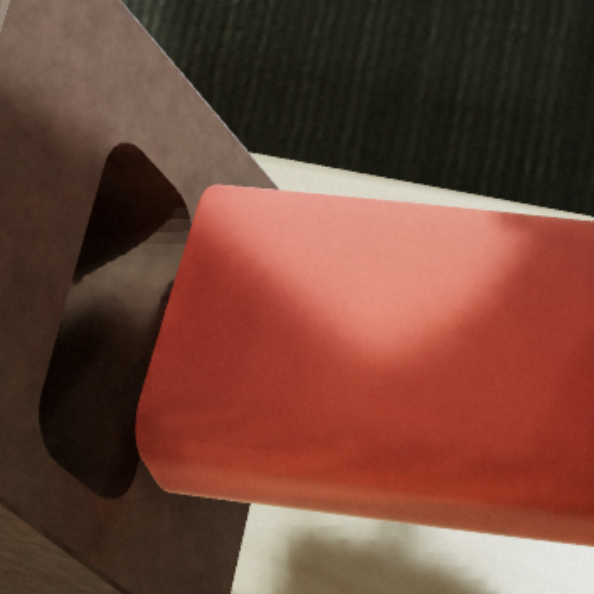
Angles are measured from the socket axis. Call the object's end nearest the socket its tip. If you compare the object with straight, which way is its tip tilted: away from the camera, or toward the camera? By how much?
Toward the camera, 10.3 degrees

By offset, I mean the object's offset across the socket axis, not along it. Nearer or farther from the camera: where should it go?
nearer

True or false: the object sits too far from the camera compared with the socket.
True

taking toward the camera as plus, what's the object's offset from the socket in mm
-4.4 mm

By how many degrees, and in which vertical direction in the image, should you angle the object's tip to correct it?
6.0° down

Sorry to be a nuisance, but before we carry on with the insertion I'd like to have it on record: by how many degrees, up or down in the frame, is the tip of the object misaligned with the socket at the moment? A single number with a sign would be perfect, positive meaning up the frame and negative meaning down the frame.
+6.0°

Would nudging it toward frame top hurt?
No

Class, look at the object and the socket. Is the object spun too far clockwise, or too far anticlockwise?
clockwise
